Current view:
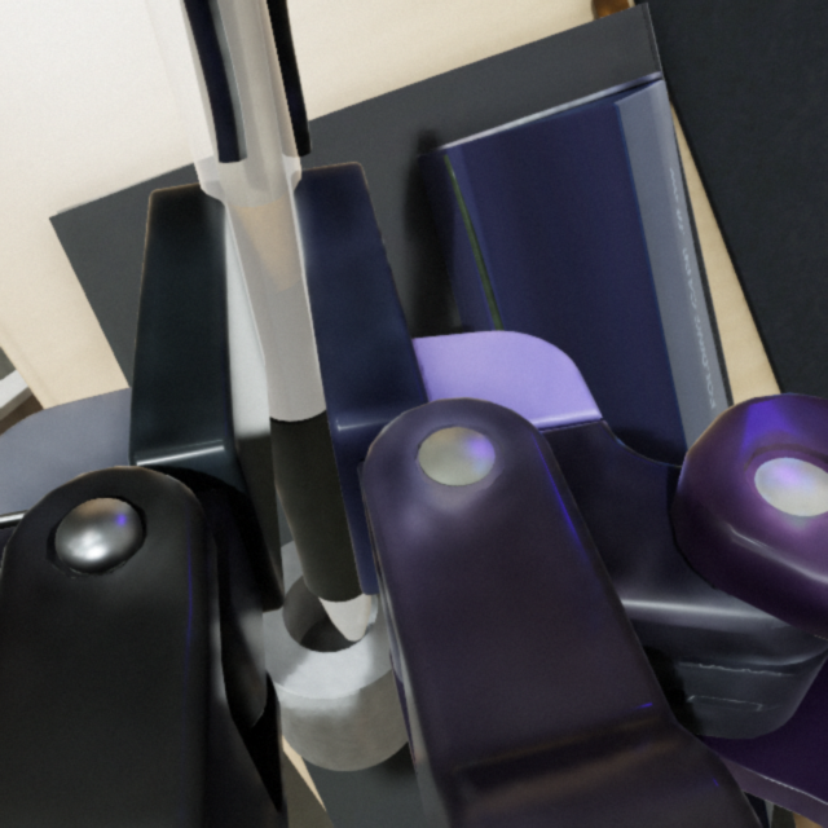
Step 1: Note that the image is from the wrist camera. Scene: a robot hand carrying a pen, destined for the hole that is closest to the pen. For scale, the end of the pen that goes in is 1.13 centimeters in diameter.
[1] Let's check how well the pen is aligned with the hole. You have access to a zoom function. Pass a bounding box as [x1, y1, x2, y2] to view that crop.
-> [180, 450, 510, 780]
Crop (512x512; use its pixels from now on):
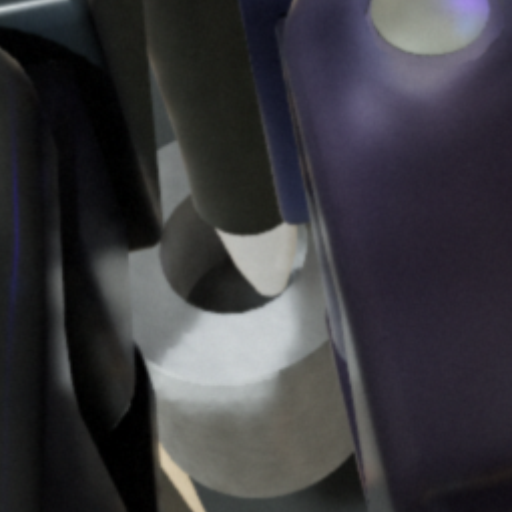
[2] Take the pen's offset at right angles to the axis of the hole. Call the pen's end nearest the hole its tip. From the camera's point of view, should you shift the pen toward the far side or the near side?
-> The far side
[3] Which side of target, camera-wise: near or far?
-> Near.
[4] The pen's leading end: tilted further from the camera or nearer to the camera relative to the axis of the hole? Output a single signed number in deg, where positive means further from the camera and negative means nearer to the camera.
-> -6
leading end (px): (271, 281)
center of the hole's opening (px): (233, 243)
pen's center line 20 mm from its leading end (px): (247, 173)
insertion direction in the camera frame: [0.03, 0.64, 0.77]
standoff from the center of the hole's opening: 1.9 mm
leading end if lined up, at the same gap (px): (231, 235)
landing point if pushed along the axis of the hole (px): (272, 288)
